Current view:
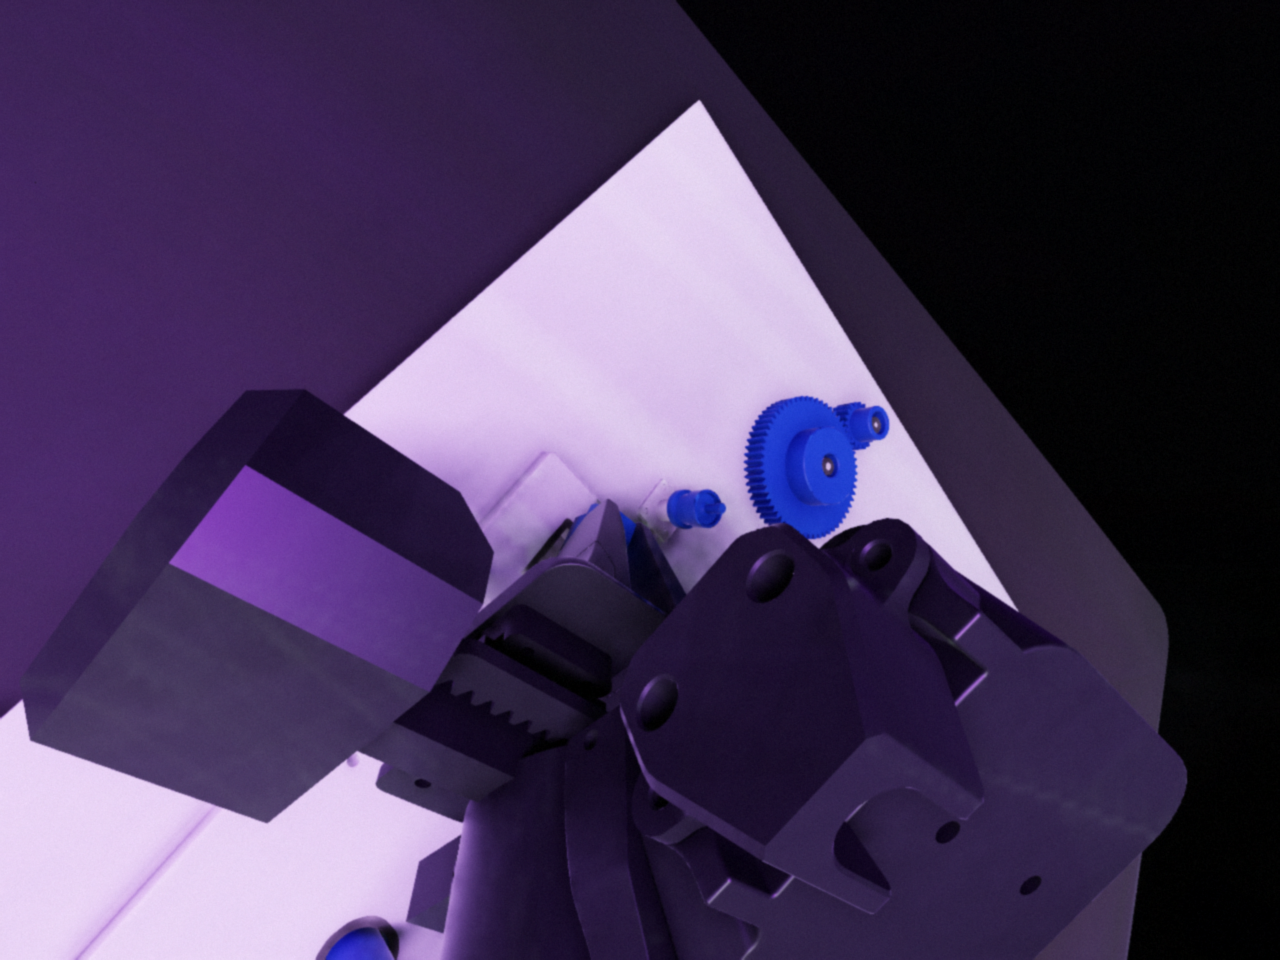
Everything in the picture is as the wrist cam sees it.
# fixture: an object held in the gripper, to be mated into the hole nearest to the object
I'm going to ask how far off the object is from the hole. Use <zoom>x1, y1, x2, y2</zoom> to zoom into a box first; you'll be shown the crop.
<zoom>480, 480, 620, 620</zoom>
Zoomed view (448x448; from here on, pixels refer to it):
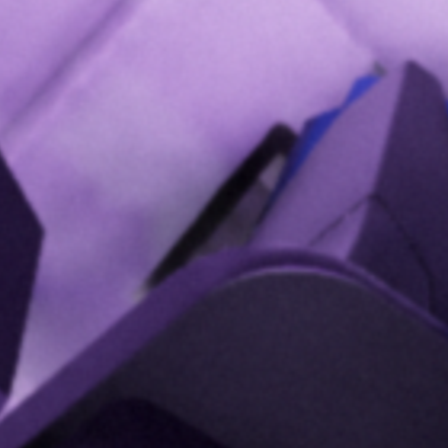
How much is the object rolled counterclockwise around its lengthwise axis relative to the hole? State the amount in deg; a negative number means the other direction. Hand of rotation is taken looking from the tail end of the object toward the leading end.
8.7
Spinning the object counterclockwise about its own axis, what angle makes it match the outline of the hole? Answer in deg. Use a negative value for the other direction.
-8.7
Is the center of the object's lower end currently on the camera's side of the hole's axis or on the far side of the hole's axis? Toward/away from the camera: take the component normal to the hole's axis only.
far side
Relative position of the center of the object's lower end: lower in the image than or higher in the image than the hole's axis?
higher
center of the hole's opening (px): [247, 244]
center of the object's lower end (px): [295, 209]
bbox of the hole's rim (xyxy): [162, 149, 326, 342]
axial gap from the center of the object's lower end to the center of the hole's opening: 6 mm
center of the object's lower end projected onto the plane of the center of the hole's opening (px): [268, 208]
